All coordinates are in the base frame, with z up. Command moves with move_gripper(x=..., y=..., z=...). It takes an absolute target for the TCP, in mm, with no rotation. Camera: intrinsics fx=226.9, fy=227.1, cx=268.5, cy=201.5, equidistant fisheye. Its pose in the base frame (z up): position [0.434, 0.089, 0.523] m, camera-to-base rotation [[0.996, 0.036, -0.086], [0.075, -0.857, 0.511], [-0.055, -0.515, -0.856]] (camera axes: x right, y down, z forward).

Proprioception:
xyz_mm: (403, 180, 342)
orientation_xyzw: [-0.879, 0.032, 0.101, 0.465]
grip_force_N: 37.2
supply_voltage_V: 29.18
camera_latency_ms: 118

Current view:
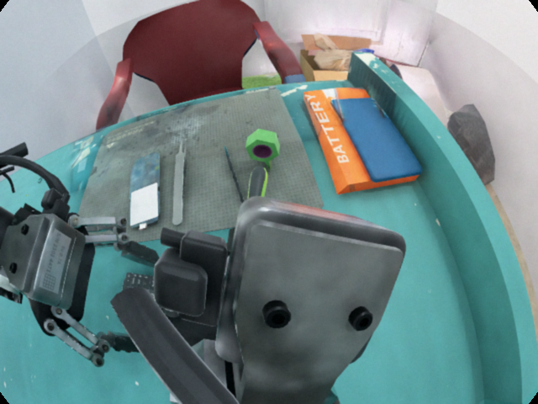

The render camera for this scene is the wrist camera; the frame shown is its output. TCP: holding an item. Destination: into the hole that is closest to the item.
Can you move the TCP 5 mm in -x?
move_gripper(x=398, y=180, z=342)
